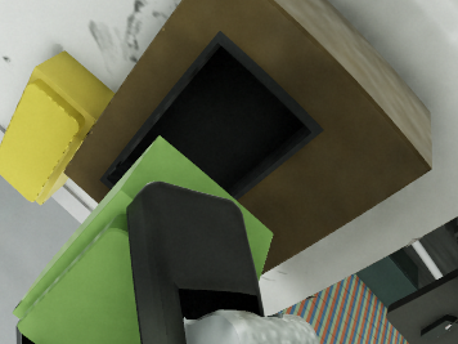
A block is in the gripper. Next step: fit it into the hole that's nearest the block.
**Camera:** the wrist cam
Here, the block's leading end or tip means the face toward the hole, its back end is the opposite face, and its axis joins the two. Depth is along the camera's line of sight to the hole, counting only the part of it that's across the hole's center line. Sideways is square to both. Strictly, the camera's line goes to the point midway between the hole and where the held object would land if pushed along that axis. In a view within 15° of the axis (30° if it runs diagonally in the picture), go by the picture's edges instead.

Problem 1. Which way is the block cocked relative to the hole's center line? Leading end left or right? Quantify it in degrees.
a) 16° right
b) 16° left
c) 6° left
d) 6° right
c
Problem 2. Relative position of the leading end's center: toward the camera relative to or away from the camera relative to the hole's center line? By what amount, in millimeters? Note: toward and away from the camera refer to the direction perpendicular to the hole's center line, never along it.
Away, 7.3 mm
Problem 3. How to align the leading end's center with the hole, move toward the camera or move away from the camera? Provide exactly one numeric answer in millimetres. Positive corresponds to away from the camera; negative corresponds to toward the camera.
-7.3
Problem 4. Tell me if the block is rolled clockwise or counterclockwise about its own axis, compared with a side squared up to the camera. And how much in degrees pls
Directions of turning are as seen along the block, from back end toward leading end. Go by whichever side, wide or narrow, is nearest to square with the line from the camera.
Clockwise, 13°
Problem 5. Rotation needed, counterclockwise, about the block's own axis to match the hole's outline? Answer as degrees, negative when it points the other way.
1
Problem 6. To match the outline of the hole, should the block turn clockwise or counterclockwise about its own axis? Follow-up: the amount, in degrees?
Counterclockwise, 1°
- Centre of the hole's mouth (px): (195, 157)
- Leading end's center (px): (140, 252)
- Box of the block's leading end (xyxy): [45, 135, 273, 328]
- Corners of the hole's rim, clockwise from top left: (217, 42), (312, 132), (177, 242), (106, 178)
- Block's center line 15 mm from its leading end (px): (115, 295)
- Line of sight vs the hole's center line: 38°
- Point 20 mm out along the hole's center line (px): (164, 193)
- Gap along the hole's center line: 34.6 mm
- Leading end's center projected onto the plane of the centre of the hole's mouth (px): (194, 181)
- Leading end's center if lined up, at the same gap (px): (138, 226)
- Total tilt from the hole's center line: 6°
